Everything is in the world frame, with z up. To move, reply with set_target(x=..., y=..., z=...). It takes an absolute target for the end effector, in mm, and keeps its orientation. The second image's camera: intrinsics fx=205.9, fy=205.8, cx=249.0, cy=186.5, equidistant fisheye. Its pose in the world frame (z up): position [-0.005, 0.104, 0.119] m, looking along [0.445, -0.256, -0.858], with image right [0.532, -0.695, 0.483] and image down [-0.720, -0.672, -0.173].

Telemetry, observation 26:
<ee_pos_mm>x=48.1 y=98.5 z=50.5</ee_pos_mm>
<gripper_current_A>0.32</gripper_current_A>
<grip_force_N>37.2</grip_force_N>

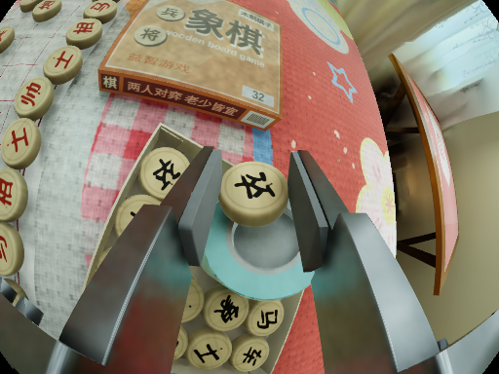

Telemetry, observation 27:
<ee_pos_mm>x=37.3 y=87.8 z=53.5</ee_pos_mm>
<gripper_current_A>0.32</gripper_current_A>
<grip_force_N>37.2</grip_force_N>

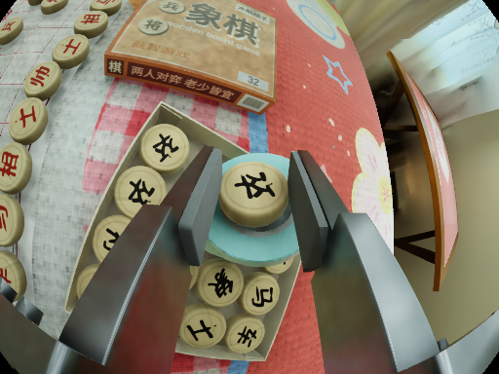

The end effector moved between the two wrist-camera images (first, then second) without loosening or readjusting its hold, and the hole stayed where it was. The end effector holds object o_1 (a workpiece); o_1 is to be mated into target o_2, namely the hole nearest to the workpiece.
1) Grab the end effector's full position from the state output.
x=37.3 y=87.8 z=53.5
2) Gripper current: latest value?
0.32 A
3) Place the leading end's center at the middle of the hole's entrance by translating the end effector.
set_target(x=40.2, y=85.7, z=53.3)
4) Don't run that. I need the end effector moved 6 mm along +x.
set_target(x=43.3, y=87.8, z=53.5)
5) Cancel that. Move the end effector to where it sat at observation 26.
set_target(x=48.1, y=98.5, z=50.5)
